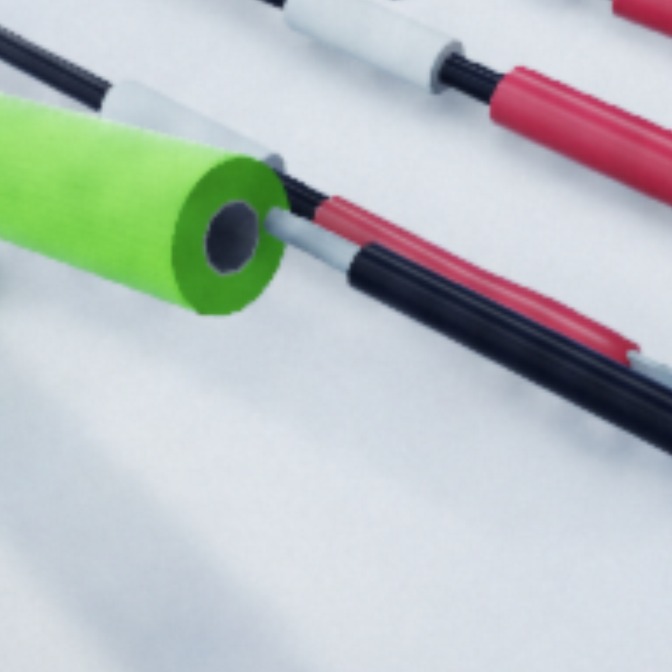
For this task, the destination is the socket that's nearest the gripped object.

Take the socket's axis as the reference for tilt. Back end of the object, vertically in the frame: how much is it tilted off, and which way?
9°, down
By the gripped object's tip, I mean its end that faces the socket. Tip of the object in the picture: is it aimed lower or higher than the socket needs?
higher
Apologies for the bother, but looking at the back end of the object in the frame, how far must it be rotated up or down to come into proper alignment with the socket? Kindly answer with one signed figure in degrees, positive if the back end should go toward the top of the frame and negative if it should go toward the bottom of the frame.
+9°
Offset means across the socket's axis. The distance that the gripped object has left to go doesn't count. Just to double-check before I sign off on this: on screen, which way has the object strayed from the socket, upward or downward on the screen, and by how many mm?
Upward, 2.4 mm
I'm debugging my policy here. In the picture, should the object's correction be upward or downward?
Downward
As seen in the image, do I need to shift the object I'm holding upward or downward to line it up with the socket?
downward
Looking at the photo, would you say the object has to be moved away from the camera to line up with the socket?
No
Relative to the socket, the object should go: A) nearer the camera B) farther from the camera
A
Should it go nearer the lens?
Yes
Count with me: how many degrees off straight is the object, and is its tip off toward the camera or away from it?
6 degrees, toward the camera.
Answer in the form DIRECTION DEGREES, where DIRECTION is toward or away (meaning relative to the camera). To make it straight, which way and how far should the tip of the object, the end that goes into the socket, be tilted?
away 6
